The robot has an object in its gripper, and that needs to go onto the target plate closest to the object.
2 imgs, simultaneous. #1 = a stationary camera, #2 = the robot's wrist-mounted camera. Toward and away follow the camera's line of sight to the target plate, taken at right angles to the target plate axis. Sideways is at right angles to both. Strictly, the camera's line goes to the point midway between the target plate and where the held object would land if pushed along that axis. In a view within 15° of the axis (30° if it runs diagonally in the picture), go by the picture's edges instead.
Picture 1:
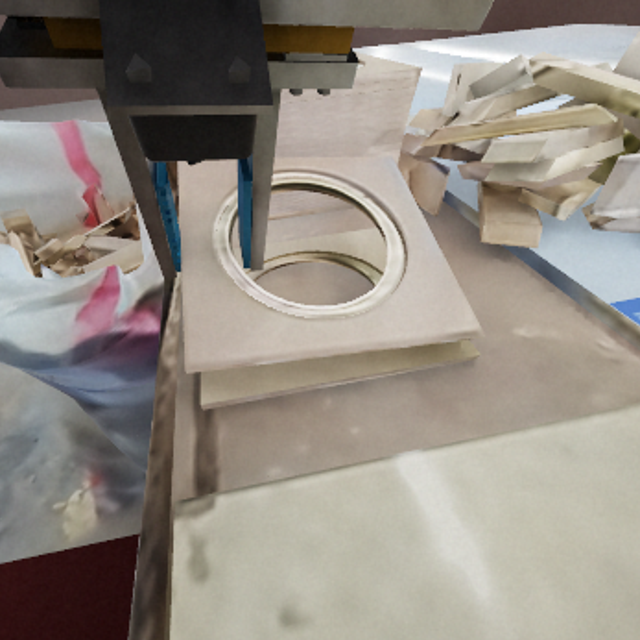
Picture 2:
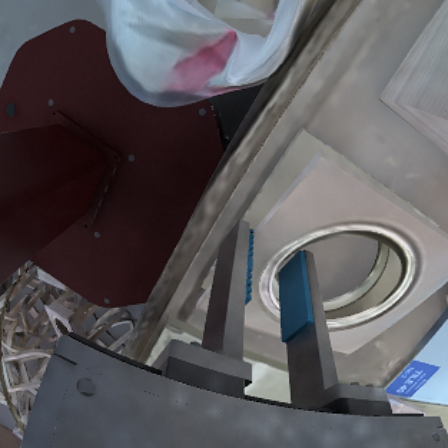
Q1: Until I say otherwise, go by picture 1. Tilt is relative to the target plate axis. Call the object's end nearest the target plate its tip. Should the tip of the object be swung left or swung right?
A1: It should be swung right.

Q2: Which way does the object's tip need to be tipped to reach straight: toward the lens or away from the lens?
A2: Toward the lens, by 16°.

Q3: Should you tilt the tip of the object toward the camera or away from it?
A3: toward

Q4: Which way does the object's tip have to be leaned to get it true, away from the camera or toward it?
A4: Toward
